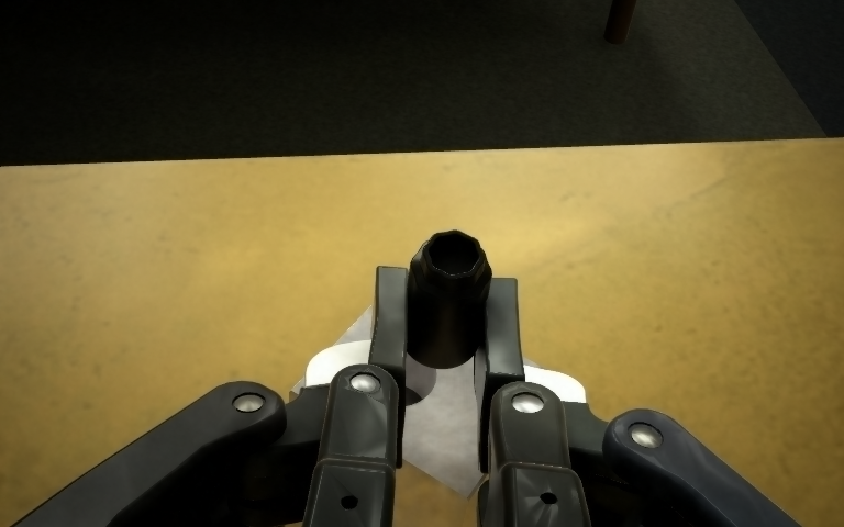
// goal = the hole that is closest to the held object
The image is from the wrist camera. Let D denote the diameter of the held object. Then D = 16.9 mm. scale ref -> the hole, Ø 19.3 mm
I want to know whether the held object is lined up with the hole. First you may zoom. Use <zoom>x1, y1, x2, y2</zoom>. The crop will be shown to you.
<zoom>290, 150, 610, 470</zoom>
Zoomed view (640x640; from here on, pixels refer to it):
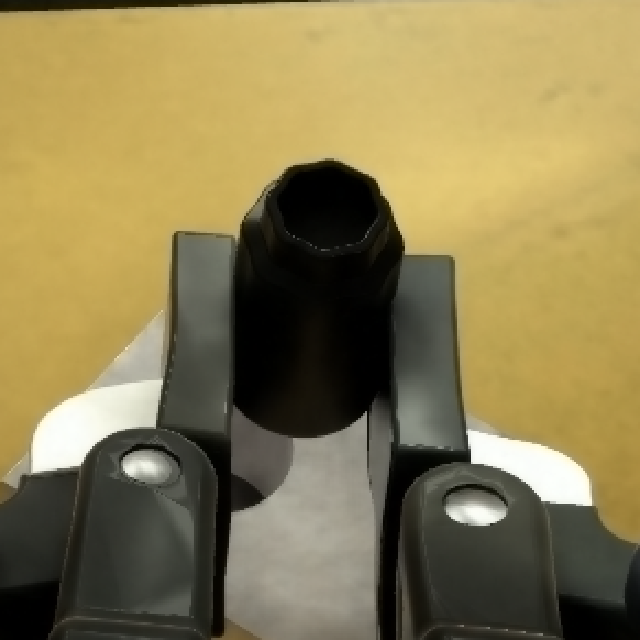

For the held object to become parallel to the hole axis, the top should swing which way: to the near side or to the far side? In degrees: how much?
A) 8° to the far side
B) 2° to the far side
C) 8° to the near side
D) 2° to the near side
A

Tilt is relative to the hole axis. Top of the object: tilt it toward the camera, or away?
Away

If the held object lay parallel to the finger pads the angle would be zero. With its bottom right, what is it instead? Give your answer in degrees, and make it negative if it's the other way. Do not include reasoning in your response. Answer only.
0

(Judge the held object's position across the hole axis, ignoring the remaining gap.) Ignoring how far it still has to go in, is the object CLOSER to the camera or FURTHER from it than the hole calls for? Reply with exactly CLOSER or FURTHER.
CLOSER

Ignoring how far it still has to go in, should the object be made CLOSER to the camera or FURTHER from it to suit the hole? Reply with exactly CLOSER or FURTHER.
FURTHER

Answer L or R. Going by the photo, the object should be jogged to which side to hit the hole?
L

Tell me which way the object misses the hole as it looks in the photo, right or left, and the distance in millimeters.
Right, 8.6 millimeters

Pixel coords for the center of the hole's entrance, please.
[209, 444]

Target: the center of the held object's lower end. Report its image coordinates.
[300, 369]

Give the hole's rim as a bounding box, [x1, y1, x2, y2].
[125, 378, 293, 514]

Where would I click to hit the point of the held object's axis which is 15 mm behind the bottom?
[313, 290]

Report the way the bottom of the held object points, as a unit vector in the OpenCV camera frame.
[-0.07, 0.58, 0.81]

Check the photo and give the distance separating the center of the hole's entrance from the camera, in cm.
22.7 cm

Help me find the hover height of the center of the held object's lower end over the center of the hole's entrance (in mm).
20.9

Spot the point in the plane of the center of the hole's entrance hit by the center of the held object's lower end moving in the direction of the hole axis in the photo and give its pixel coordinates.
[280, 485]

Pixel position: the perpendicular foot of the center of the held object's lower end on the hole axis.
[224, 326]
